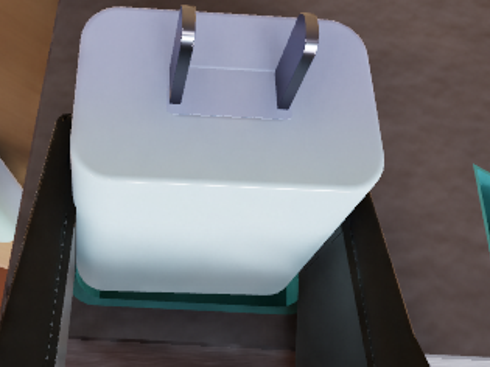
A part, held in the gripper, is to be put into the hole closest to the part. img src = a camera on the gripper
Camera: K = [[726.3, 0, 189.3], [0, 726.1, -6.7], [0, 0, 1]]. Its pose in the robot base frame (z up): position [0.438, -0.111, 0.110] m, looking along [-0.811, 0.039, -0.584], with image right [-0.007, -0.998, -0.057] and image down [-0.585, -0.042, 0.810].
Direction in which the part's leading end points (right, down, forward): [-0.11, 0.58, 0.81]
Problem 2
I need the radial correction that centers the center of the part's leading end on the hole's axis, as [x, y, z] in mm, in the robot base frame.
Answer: [0.0, -1.0, -3.9]
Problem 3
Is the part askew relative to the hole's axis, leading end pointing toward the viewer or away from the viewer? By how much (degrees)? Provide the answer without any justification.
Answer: 0°
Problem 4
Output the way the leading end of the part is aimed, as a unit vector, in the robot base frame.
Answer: [-0.99, 0.12, 0.00]
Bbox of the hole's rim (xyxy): [70, 142, 310, 308]
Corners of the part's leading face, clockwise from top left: x=85, y=154, x=283, y=163, x=294, y=296, x=73, y=290
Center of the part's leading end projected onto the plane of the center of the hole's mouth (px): x=186, y=241
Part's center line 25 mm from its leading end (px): x=204, y=166
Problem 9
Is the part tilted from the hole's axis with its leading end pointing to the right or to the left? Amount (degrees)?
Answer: 7° left
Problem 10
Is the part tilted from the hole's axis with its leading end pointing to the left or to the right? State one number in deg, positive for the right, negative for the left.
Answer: -7
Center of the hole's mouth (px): x=193, y=220
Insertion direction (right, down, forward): [0.01, 0.59, 0.81]
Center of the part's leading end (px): x=185, y=222
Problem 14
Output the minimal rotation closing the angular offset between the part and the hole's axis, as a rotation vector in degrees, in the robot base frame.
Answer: [0, 0, 7]
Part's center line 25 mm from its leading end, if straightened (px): x=183, y=165
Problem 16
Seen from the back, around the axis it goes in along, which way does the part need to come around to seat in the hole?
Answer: Clockwise
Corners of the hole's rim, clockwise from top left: x=91, y=142, x=302, y=151, x=310, y=308, x=70, y=296
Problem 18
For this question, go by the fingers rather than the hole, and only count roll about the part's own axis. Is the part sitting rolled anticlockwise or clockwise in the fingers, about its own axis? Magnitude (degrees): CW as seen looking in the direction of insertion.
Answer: 1° clockwise
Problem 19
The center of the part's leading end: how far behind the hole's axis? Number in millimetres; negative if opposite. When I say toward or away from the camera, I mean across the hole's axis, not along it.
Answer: -4
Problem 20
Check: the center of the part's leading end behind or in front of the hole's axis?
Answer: In front
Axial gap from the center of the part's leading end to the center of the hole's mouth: 10 mm
